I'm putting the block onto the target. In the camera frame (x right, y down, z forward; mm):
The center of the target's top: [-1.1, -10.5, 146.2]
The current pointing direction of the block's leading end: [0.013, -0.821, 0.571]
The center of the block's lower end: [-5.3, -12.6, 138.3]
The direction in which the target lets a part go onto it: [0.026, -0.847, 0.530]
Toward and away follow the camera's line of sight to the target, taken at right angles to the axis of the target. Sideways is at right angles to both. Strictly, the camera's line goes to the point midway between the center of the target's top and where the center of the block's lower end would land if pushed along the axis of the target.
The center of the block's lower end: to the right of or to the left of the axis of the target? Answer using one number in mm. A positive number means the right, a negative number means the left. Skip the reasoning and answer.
-4
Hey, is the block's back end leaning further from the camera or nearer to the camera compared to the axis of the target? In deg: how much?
nearer, 3°
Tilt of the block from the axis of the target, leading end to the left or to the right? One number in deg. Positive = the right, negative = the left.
-1
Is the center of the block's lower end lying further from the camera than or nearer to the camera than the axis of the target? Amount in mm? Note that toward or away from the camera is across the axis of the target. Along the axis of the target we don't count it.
nearer, 8 mm
